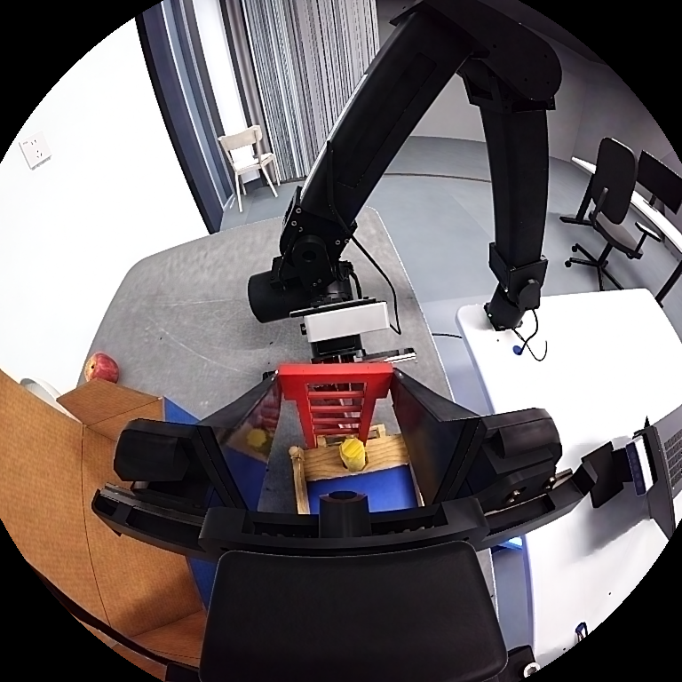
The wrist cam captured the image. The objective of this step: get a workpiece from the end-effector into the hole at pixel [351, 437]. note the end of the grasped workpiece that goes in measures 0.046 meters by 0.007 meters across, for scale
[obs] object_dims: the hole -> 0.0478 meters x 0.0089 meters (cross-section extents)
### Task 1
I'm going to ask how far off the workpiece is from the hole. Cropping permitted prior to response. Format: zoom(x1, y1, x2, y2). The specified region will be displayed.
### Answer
zoom(250, 330, 410, 490)
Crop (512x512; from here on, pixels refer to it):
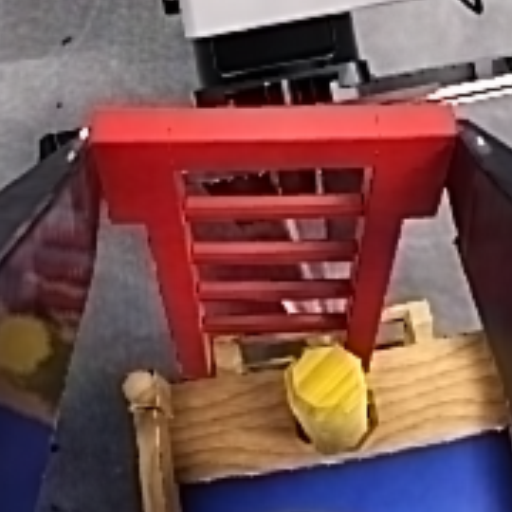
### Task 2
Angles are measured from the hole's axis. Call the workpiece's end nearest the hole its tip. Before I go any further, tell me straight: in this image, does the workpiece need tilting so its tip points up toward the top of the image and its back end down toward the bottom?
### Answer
Yes
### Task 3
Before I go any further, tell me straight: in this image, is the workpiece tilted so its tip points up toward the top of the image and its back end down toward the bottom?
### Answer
No
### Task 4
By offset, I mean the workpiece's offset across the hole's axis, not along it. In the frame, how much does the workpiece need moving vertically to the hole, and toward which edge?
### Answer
12 mm, toward the top edge
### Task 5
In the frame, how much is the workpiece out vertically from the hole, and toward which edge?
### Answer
12 mm, toward the bottom edge
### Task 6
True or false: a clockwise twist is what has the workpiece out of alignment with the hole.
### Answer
True
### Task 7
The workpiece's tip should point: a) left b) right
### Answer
b
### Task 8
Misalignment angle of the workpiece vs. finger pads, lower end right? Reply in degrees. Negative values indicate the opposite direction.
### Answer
-1
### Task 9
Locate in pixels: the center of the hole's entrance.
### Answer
[323, 343]
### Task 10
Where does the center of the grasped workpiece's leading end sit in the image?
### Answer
[275, 371]
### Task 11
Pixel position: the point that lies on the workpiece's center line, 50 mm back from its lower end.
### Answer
[274, 279]
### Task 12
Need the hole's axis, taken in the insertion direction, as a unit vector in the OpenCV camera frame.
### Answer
[0.09, 0.57, 0.82]
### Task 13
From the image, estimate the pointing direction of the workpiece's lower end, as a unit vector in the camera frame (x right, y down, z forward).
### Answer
[-0.01, 0.71, 0.71]
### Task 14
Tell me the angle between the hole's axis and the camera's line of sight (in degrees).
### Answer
14°
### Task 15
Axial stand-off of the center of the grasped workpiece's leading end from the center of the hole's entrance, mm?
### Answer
Hard to tell when looking along the axis: probably 0 to 25 mm. A look from the side would settle it.
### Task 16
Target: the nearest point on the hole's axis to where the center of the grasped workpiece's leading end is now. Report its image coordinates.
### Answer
[318, 324]
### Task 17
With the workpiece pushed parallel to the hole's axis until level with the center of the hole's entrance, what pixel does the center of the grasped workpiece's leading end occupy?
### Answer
[282, 386]
